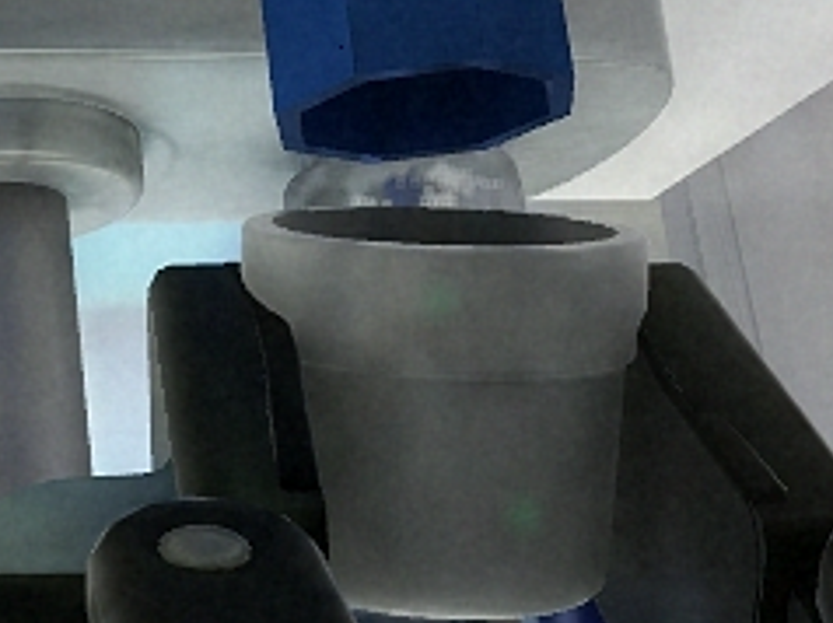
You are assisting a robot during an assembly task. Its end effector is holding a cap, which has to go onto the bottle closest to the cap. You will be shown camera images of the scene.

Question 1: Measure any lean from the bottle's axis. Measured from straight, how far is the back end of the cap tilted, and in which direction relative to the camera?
22°, away from the camera

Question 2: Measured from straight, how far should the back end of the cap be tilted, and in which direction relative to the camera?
22°, toward the camera

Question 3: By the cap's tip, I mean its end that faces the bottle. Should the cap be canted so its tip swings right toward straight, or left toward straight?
Left

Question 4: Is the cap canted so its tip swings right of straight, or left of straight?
Right
